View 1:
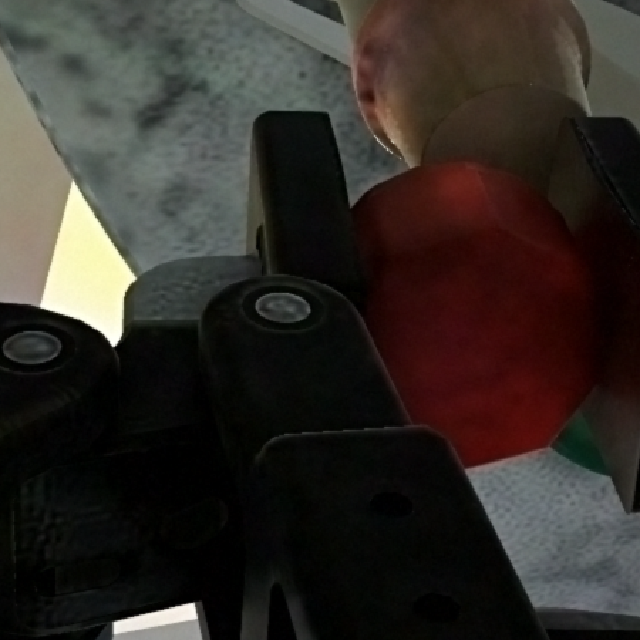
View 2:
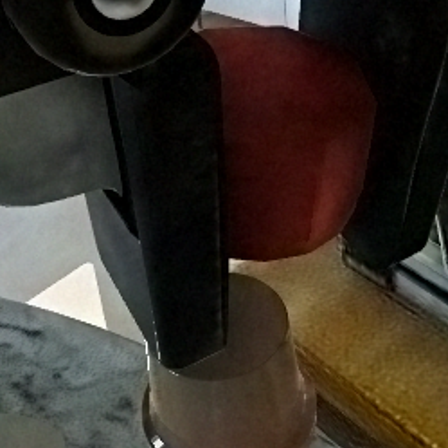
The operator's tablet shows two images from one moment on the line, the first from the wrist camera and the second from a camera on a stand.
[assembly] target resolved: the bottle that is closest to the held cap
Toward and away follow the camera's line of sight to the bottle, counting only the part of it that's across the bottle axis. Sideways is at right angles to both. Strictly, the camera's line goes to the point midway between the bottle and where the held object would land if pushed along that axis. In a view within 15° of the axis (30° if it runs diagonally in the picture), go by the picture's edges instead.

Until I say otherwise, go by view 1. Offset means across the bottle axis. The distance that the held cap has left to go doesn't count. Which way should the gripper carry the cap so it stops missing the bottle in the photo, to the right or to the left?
It should carry it to the right.

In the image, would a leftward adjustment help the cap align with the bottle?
No

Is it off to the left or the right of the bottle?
left

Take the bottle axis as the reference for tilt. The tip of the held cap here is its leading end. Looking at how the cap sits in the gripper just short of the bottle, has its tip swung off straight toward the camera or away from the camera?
Its tip has swung 6.9° away from the camera.
